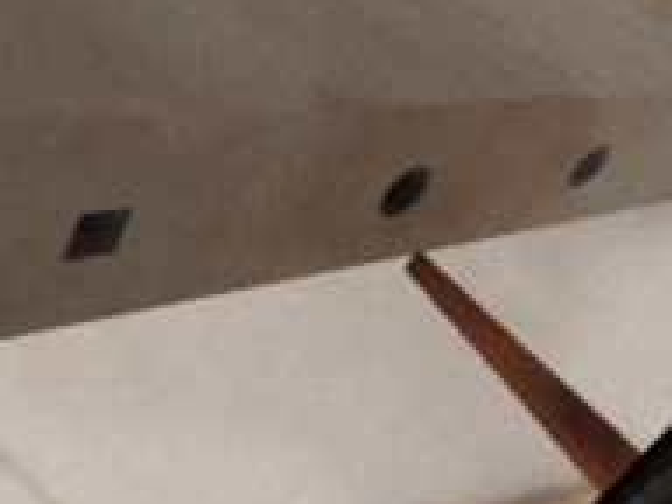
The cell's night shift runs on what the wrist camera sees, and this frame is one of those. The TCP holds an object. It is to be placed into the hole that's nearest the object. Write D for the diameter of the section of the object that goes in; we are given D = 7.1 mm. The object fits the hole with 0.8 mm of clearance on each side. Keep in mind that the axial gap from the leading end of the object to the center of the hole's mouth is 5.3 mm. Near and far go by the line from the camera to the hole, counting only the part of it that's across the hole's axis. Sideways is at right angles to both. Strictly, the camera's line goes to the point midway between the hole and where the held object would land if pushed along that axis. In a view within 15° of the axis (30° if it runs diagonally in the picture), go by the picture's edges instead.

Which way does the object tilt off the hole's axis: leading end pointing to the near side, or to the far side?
near side
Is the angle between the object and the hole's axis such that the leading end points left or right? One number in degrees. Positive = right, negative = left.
-1
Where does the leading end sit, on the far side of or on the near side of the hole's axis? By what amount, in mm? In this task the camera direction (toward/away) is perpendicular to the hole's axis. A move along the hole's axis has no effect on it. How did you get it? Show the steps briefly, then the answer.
Leading end at [411, 258], hole at [406, 191]
Gap along the axis ≈ 5.3 mm
Pushed straight in, it lands at [385, 231]
Its miss has a component of 14.5 px to the far side
Scale that way ≈ 3.29 px/mm
Offset = 14.5 / 3.29 = 4.4 mm
Answer: far side, 4.4 mm
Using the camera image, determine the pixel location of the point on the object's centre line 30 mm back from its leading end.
[574, 426]
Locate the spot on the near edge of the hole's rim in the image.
[396, 180]
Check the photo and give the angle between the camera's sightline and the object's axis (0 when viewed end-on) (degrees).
77 deg
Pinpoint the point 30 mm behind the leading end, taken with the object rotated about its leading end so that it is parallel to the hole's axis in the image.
[567, 426]
